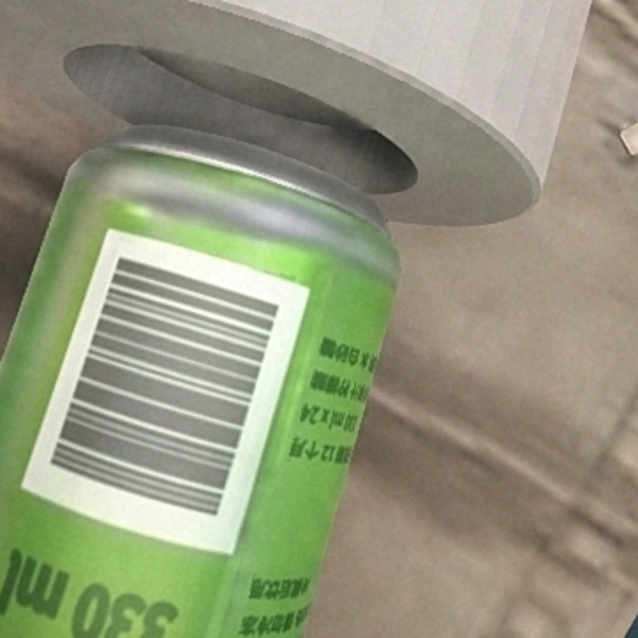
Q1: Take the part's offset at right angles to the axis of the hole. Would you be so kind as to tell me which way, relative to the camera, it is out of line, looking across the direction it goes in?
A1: Away from the camera
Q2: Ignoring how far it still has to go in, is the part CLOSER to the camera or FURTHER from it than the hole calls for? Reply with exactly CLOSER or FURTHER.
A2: FURTHER
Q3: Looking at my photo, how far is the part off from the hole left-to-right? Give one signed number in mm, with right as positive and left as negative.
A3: +4 mm
